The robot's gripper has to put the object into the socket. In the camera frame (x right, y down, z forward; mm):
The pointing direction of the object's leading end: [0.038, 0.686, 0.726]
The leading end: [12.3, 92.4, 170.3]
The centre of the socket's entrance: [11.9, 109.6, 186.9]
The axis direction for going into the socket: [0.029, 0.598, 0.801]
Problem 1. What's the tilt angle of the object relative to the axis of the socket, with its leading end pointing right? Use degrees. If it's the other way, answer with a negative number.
1
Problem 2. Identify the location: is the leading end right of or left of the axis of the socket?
Right
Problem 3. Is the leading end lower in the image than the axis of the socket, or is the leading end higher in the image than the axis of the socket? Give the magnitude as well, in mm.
Higher, 3.8 mm
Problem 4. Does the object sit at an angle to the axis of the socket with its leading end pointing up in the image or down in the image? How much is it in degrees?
Down, 7°
